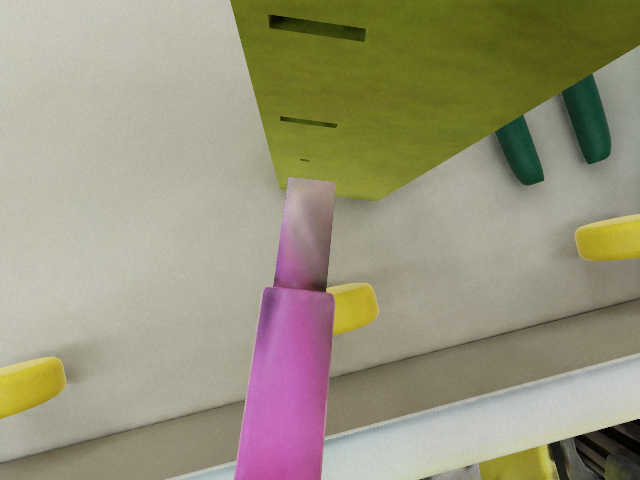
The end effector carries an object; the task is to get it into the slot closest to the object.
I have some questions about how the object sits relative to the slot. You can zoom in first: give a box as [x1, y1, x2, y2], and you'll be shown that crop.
[160, 60, 470, 370]
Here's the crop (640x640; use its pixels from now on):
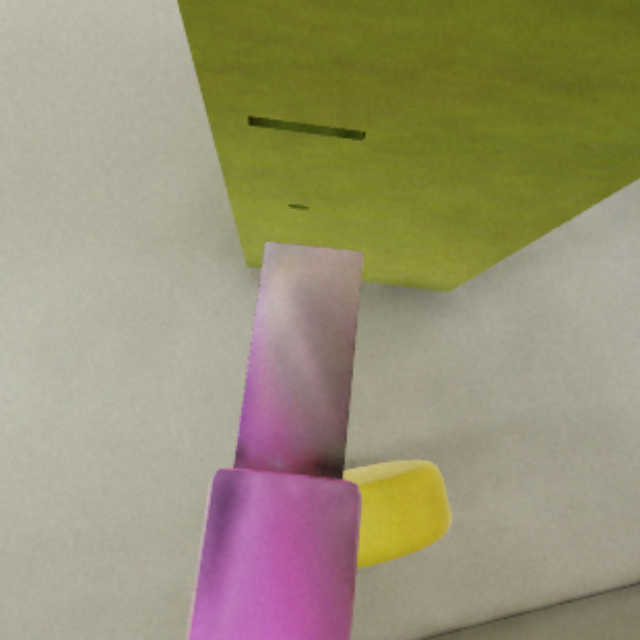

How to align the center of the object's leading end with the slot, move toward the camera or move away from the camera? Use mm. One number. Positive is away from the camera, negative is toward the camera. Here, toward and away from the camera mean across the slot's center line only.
-2.8

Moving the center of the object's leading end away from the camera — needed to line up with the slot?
No

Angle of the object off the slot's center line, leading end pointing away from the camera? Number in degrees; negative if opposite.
21

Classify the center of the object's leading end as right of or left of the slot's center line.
Right

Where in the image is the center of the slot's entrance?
(306, 128)

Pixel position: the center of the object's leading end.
(314, 249)

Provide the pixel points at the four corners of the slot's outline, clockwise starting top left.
(247, 115), (366, 131), (363, 140), (248, 125)

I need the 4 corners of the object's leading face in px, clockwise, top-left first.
(265, 240), (363, 251), (362, 258), (265, 247)

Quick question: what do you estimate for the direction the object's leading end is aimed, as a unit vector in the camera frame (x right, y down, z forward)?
[0.09, -0.92, 0.38]

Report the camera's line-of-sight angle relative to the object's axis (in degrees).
60°

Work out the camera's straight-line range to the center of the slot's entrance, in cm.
9.8 cm

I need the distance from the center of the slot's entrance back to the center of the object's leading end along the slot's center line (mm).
12.5 mm

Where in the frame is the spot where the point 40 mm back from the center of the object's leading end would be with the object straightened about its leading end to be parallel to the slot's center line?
(271, 607)

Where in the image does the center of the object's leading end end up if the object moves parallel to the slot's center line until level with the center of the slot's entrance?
(327, 139)

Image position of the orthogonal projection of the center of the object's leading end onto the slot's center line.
(293, 242)
